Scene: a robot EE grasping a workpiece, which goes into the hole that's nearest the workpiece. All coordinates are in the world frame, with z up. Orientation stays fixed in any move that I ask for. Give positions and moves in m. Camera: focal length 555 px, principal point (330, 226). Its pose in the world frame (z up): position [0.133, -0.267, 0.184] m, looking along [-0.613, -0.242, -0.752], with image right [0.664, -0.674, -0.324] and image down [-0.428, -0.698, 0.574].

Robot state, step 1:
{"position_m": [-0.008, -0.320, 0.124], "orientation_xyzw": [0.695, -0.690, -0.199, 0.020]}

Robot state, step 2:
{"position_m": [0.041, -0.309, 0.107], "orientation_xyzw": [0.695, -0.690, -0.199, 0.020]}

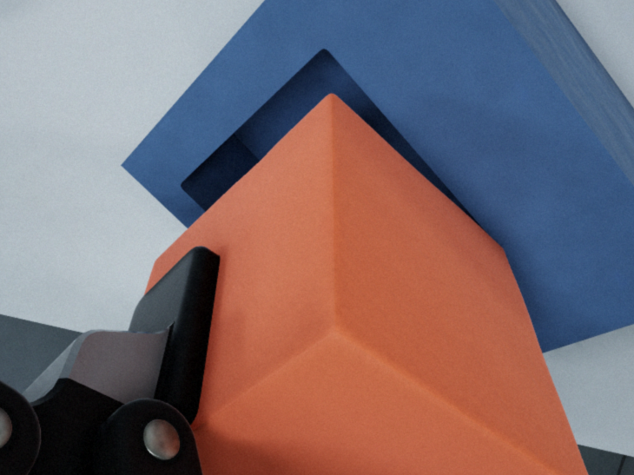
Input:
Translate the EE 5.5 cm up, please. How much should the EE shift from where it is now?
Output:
[0.000, 0.000, 0.055]
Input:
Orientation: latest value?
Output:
[0.695, -0.690, -0.199, 0.020]
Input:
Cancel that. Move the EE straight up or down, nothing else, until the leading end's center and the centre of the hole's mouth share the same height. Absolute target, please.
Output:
[0.041, -0.309, 0.093]
